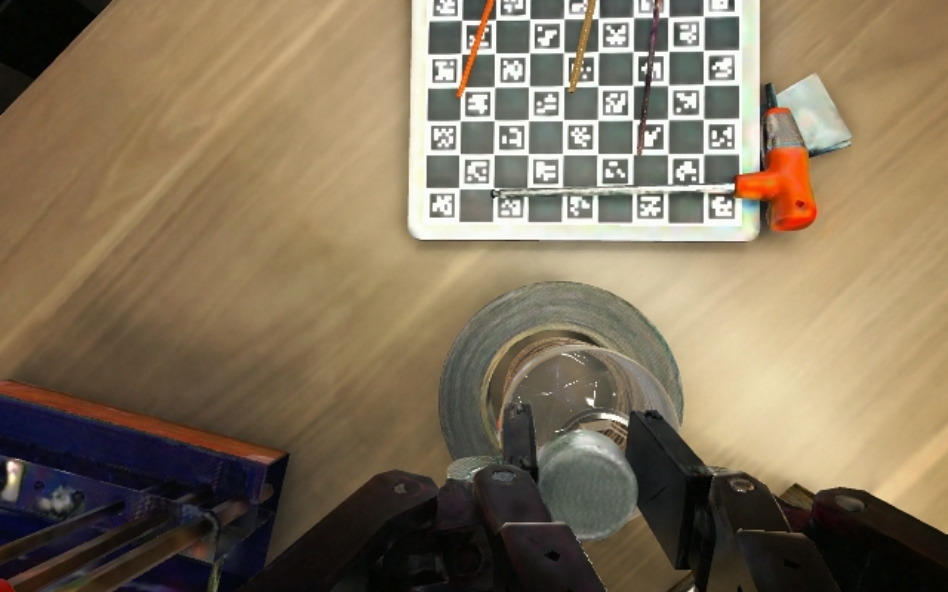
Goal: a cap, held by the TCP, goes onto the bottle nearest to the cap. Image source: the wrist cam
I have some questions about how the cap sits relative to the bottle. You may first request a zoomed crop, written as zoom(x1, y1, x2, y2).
zoom(440, 342, 690, 592)
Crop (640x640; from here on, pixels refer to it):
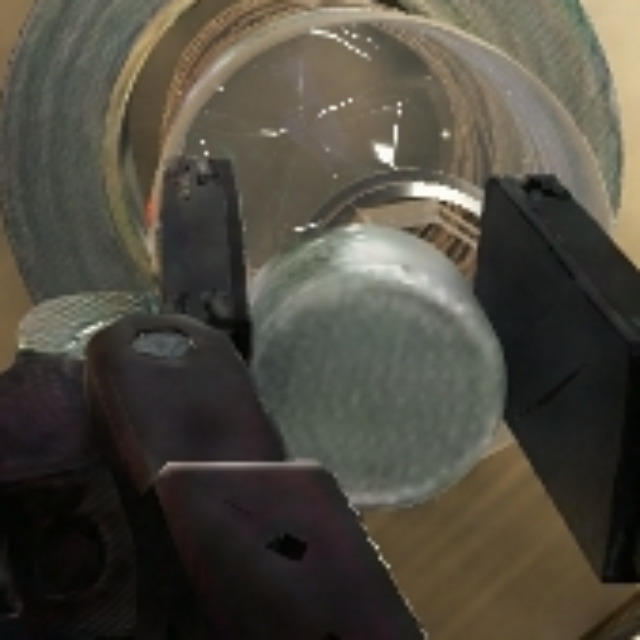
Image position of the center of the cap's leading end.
[356, 342]
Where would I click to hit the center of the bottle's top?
[419, 304]
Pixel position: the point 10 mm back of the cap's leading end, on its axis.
[375, 397]
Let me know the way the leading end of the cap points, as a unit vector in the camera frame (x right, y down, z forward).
[-0.02, -0.25, 0.97]
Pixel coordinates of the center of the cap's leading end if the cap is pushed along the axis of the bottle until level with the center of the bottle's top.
[344, 308]
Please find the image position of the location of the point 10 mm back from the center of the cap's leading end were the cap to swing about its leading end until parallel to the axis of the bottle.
[365, 369]
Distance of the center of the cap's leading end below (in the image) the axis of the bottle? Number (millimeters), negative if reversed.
+1
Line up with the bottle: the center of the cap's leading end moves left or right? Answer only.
right
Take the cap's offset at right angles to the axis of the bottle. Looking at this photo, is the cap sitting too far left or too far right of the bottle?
It's sitting too far left.
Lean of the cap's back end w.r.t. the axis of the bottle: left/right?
right
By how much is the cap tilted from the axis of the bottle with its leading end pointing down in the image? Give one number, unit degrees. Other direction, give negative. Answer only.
-16
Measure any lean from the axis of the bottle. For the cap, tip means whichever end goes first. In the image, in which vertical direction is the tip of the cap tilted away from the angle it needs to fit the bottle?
Up
